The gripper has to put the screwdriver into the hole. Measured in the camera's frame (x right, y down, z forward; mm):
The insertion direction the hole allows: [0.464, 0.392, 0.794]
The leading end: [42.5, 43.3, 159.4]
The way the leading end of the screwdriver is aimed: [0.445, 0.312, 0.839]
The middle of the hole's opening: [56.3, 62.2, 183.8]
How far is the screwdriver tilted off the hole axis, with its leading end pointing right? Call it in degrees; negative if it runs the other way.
-1
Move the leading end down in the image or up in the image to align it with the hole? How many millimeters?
Down, 6.1 mm
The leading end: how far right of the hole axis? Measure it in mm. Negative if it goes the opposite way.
1.7
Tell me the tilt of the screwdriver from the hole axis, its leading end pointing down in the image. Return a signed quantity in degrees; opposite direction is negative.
-5
